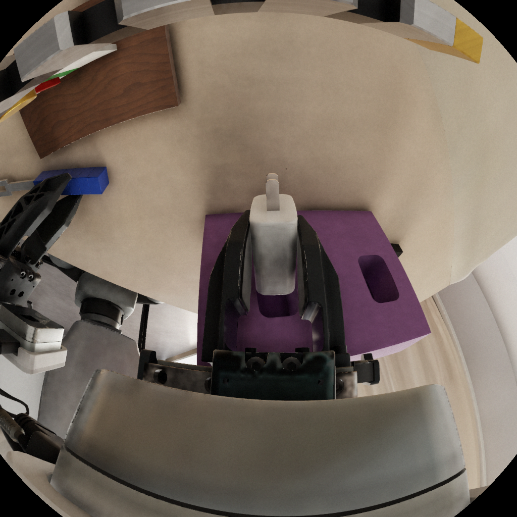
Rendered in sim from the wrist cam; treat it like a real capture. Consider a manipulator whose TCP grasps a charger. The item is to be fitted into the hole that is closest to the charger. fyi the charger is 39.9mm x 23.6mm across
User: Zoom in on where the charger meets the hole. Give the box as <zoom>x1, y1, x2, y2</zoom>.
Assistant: <zoom>150, 110, 410, 370</zoom>
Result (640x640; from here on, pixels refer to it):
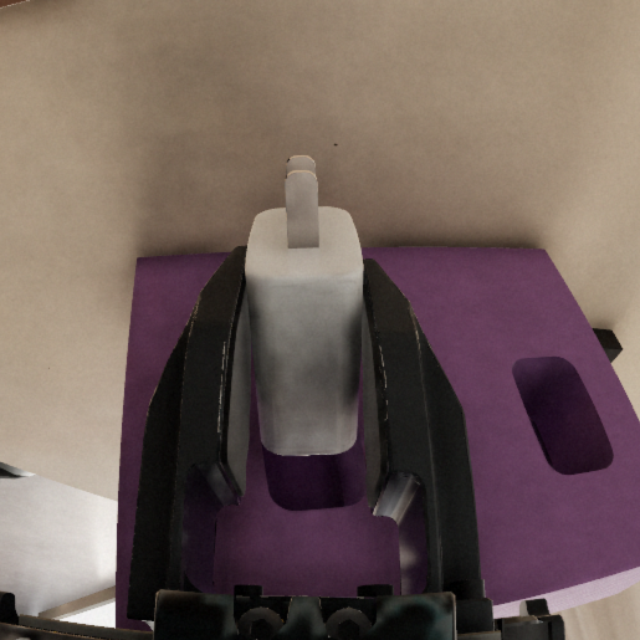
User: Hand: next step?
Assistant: Swing the charger's tail end 8° to the right and 16° toward the viewer, pivoting on its leading end. Twist it 8° anticlockwise, as seen from its tail end. Move the charger 2 mm to the right and 3 mm toward the viewer. Then slide it straight in.
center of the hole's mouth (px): (310, 435)
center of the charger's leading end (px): (308, 401)
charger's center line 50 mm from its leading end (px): (302, 213)
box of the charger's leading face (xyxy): [260, 357, 356, 456]
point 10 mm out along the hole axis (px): (314, 415)
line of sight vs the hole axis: 32°
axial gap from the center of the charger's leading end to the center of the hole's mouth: 10 mm
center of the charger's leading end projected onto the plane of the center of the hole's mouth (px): (304, 423)
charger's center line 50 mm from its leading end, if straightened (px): (330, 249)
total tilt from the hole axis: 18°
